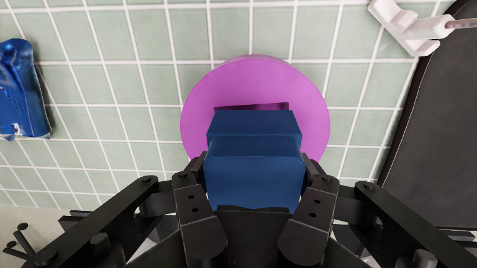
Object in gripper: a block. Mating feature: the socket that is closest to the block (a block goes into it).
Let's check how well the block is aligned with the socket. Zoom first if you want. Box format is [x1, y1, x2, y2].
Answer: [190, 70, 340, 220]
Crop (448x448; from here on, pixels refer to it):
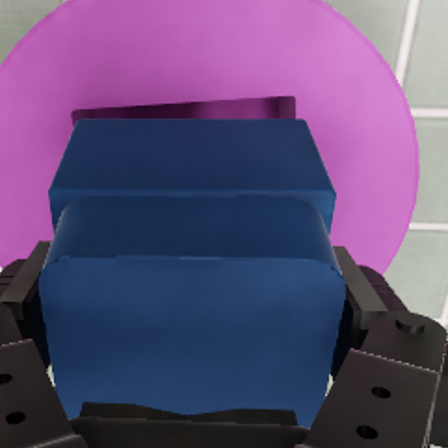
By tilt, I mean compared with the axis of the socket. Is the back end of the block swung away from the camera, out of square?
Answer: Yes
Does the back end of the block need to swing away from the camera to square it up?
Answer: No
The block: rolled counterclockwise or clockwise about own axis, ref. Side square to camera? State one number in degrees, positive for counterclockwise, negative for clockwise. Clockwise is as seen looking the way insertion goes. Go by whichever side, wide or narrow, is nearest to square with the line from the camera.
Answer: 0
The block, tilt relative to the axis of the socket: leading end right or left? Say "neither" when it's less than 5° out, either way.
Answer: neither
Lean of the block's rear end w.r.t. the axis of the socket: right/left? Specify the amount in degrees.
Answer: 0°
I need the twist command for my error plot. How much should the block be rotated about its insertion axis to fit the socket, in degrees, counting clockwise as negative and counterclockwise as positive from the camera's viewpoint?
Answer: 4°
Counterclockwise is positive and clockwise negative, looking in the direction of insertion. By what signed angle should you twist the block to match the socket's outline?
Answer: +4°
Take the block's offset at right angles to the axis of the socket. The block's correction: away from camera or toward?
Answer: Away from the camera.
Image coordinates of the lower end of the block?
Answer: [188, 214]
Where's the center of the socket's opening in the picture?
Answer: [187, 201]
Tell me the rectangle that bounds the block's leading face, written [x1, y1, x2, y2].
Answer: [75, 118, 307, 296]
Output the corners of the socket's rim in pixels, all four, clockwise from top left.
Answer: [70, 110], [296, 95], [291, 282], [99, 288]
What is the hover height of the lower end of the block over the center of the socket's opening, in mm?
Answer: 12
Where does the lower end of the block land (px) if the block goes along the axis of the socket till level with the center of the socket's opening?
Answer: [189, 195]
